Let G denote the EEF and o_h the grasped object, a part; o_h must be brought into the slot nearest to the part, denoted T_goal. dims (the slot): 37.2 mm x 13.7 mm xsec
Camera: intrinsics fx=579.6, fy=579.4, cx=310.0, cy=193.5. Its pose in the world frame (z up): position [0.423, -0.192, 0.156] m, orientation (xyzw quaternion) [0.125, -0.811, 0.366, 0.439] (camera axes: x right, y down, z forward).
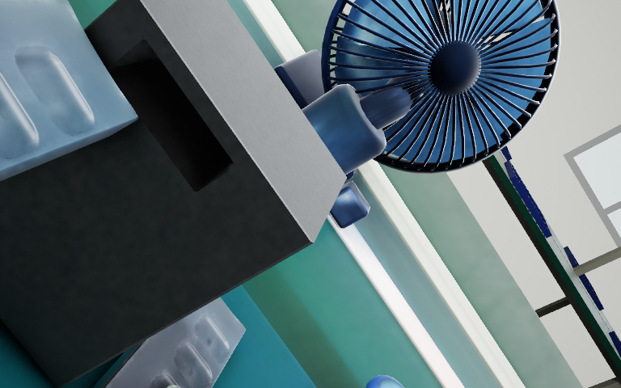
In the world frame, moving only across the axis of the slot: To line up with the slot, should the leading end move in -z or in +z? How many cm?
+z, 1.0 cm
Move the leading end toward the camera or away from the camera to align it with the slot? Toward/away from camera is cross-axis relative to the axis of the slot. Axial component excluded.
Toward
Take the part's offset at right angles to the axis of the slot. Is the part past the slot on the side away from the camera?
Yes
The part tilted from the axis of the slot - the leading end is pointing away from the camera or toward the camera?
Away
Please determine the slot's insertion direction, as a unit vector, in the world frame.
[-0.53, -0.85, 0.00]
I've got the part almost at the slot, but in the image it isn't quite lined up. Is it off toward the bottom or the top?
top
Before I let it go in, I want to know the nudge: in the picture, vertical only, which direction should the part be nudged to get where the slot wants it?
Down
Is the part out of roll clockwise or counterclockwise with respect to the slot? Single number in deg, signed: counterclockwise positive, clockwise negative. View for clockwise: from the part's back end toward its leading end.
-6
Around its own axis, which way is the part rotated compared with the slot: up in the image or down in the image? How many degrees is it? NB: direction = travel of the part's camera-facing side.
Down, 6°
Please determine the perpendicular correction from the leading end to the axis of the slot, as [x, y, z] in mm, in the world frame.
[-18.2, 11.3, 10.1]
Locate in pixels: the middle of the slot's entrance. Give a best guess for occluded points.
(170, 118)
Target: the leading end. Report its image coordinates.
(88, 67)
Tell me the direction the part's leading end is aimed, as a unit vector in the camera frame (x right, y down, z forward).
[0.17, -0.30, 0.94]
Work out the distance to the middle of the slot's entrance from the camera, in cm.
14.8 cm
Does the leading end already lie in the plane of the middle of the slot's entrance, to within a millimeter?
Yes
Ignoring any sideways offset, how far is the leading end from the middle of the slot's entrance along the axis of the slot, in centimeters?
0.1 cm
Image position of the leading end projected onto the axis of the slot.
(169, 118)
